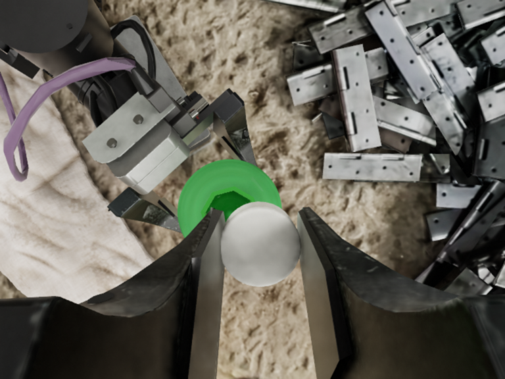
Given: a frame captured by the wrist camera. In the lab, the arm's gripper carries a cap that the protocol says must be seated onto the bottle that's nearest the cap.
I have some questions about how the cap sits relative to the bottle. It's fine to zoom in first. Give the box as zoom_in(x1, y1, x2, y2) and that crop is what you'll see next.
zoom_in(190, 120, 380, 310)
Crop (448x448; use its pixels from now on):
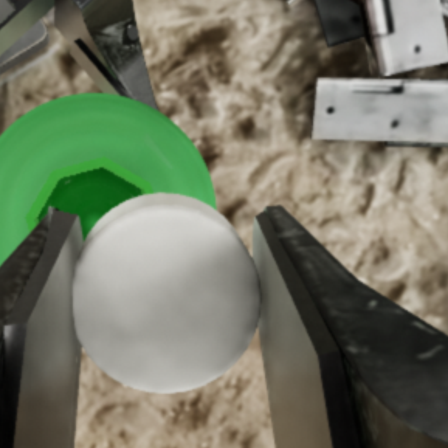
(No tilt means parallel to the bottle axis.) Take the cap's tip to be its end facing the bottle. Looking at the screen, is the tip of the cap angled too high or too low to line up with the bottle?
Too high
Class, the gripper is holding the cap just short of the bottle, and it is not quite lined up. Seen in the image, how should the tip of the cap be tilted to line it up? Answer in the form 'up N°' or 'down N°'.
down 8.1°
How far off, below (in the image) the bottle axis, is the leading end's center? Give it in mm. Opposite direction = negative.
8.9
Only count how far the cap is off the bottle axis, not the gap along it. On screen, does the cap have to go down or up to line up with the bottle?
Up
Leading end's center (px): [162, 278]
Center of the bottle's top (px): [95, 225]
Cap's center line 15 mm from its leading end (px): [165, 301]
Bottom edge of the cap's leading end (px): [162, 364]
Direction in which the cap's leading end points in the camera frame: [-0.01, -0.10, 0.99]
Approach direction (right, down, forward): [-0.06, 0.04, 1.00]
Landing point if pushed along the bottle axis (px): [160, 275]
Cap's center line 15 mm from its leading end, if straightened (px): [170, 287]
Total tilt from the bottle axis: 8.6°
